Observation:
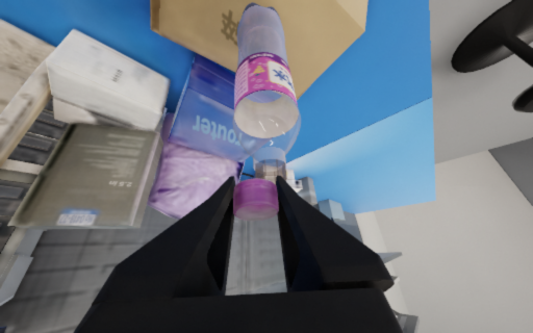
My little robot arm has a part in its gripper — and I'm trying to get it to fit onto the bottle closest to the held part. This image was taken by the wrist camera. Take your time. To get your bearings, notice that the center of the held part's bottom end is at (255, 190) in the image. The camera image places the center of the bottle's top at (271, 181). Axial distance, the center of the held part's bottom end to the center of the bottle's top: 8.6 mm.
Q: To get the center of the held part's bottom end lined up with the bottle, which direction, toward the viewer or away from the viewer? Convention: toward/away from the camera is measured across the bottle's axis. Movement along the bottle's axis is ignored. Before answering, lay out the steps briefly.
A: Leading end at (255, 190), bottle at (271, 181)
Gap along the axis ≈ 8.6 mm
Pushed straight on, it lands at (255, 178)
Its miss has a component of 3.2 px toward the viewer
Scale that way ≈ 0.51 px/mm
Offset = 3.2 / 0.51 = 6.3 mm
Final answer: Away
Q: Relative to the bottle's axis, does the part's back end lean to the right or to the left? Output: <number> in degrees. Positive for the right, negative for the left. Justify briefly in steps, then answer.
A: Leading end at (255, 190)
10 mm back along its center line: (255, 203)
If it were straight, that would be at (255, 204)
The difference has a component of 0.2 px to the right
At about 1.5 px/mm, that's 0.2 / 1.5 = 0.1 mm
Its back end leans asin(0.1 / 10) = 1° that way, so its leading end points to the left
Final answer: +1
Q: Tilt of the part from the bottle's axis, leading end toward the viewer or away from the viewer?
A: Away
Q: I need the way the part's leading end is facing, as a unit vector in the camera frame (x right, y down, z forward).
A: [-0.07, -0.79, 0.61]
